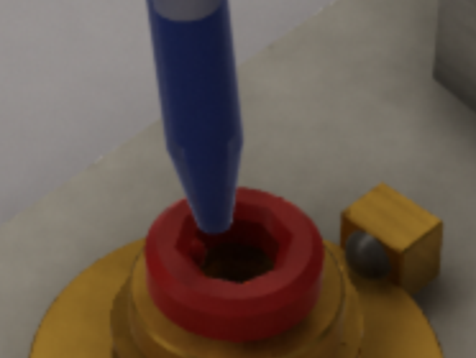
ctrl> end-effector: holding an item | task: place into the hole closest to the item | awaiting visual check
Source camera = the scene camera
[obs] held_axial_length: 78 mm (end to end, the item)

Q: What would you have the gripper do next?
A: Tilt the item's top 5° to the right and 3° nearer to the camera, pivoting on its leading end. Move the item 1.9 mm to the right and 0.8 mm nearer to the camera. Then guide it straight in.
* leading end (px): (214, 223)
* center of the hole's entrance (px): (233, 241)
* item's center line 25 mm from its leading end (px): (190, 25)
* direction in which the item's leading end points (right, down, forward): [0.14, 0.82, 0.55]
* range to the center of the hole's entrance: 23.6 cm
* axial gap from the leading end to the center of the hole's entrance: 1.7 mm
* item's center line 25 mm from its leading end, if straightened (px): (214, 33)
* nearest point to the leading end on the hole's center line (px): (233, 229)
